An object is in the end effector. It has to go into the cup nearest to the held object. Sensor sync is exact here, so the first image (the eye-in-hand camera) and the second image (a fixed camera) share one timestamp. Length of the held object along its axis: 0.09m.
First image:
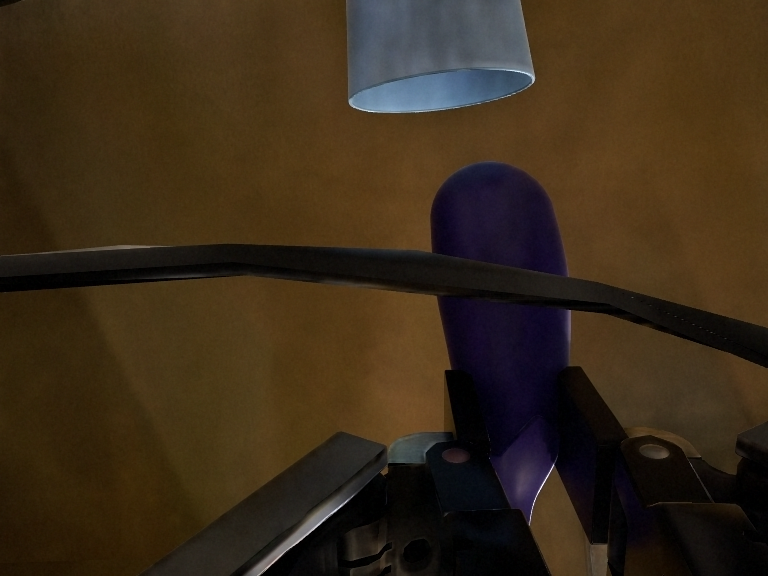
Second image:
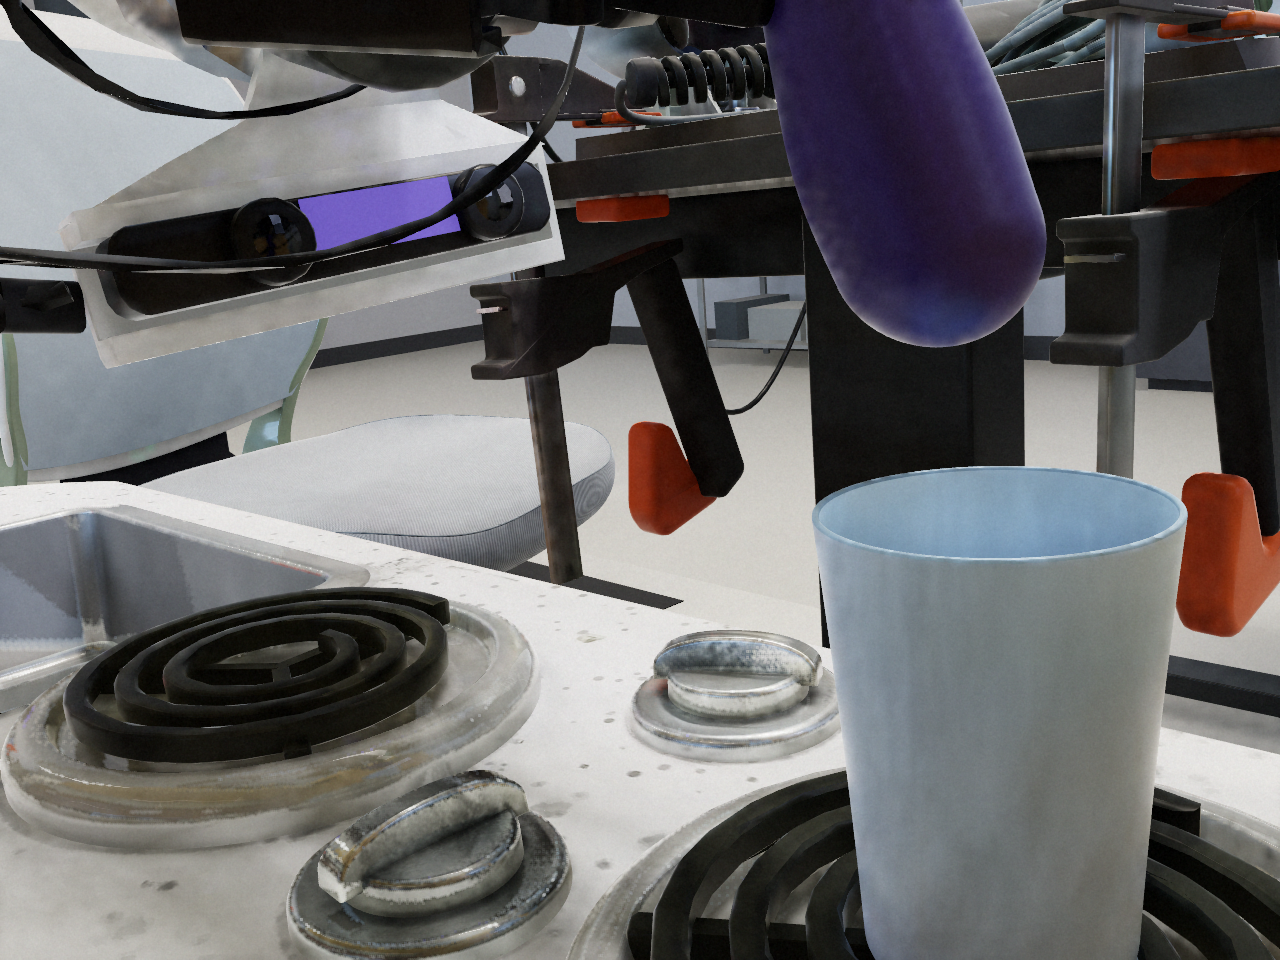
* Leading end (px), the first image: (483,167)
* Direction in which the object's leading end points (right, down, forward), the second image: [0.30, 0.95, -0.05]

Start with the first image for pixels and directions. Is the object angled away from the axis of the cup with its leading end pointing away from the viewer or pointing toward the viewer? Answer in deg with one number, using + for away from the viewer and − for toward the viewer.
20.5

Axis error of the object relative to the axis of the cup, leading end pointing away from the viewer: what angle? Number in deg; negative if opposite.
20.5
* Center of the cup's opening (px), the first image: (441,93)
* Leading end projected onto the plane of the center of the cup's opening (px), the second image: (973,485)
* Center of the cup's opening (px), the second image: (991,506)
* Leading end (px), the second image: (971,341)
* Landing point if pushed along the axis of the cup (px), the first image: (475,82)

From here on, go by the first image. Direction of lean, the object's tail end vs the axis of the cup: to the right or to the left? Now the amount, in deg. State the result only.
1.3° right
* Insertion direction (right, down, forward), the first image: [-0.11, -0.99, -0.05]

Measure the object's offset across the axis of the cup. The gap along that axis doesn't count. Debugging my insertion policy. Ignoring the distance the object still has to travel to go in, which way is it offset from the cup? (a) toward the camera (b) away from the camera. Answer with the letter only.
a

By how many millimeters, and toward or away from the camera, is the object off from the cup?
8.0 mm toward the camera.
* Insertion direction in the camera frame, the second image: [0.08, 0.97, 0.23]
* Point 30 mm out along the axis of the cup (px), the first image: (452,208)

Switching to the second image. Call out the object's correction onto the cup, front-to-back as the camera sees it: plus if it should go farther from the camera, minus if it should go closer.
-11.7 mm

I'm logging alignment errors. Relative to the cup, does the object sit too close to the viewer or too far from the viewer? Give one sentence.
It sits too far from the viewer.
